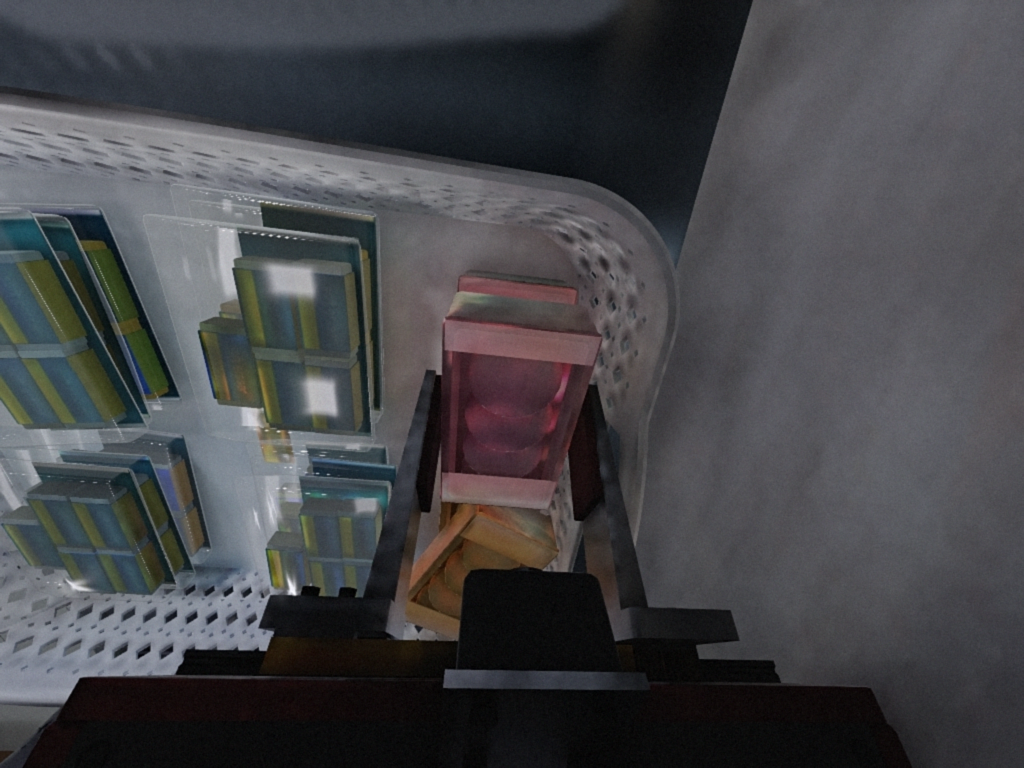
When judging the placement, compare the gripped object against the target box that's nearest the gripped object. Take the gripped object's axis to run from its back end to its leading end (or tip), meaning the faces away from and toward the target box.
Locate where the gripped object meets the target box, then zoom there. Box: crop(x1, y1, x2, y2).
crop(340, 160, 700, 520)
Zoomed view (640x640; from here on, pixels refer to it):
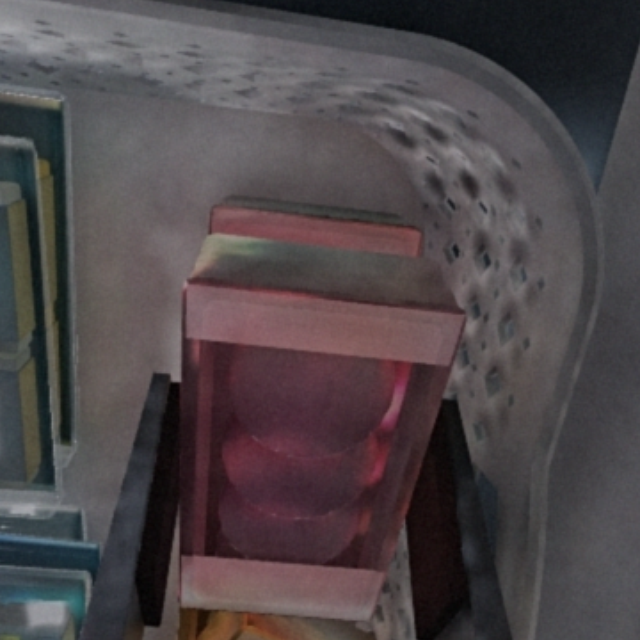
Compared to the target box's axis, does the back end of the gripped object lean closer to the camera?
No
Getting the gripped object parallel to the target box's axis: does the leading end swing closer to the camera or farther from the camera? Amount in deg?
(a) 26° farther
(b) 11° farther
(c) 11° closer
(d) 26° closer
b
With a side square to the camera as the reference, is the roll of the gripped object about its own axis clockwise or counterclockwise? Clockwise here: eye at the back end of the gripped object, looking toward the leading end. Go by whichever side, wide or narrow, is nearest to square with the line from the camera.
Clockwise
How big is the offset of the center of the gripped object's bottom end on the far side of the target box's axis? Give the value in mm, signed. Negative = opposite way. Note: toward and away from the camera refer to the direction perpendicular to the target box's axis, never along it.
-0.2
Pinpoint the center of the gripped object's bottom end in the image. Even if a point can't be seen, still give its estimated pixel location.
x=298, y=422
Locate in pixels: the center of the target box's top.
x=296, y=397
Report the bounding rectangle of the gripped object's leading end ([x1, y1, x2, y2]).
[192, 231, 444, 553]
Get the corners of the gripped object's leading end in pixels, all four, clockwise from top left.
x=203, y=231, x=444, y=260, x=363, y=553, x=192, y=538
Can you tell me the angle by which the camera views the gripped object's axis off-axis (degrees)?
39
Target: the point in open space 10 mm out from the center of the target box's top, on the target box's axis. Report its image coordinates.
x=296, y=414
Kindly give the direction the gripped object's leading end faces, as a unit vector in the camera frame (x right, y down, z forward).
[0.00, -0.60, 0.80]
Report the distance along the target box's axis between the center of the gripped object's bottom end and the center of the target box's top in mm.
14.1 mm
